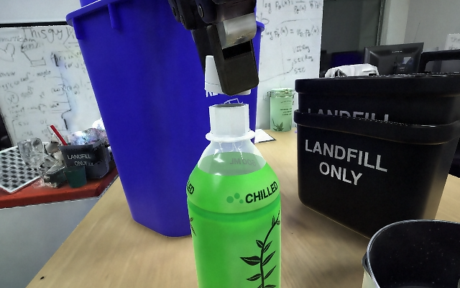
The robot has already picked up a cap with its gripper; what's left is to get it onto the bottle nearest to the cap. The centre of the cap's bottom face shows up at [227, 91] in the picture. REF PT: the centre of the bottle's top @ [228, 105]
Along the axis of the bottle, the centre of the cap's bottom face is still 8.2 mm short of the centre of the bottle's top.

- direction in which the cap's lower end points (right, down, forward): [-0.08, 0.93, 0.36]
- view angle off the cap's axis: 82°
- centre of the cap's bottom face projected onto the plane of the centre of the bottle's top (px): [228, 104]
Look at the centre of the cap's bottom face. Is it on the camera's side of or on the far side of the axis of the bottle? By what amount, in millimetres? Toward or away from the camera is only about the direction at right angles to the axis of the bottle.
Hard to tell from this view: somewhere between 5.0 mm to the camera's side and 17.0 mm to the far side. A closer look or another angle would help.
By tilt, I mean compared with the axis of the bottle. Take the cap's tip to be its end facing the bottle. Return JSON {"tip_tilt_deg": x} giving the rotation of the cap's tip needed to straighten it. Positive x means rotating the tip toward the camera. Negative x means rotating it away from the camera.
{"tip_tilt_deg": 5}
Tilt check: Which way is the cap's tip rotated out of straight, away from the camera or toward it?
The tip is rotated 5° away from the camera.
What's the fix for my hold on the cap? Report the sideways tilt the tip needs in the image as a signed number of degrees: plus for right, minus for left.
8°
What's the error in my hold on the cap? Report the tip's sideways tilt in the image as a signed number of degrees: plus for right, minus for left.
-8°
